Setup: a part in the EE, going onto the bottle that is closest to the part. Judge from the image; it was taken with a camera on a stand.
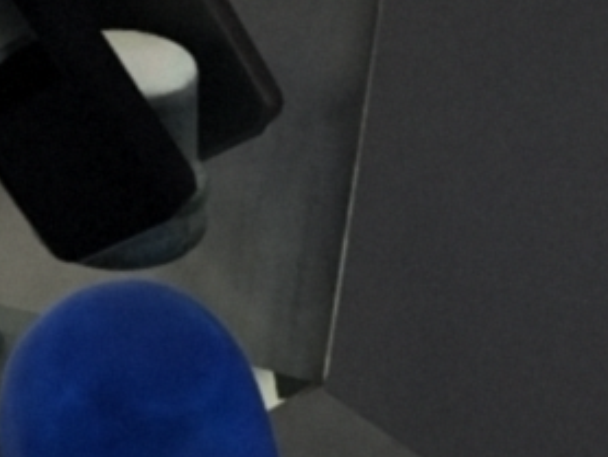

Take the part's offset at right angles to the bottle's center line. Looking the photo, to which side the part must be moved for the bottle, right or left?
Right
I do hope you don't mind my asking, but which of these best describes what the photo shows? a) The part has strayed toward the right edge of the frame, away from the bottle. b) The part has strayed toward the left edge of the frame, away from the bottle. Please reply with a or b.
b
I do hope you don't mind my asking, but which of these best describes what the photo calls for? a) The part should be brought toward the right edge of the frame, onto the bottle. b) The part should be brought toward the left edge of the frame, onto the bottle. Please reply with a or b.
a
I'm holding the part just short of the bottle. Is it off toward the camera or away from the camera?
It's off away from the camera.
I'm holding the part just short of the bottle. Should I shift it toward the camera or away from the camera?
I should shift it toward the camera.
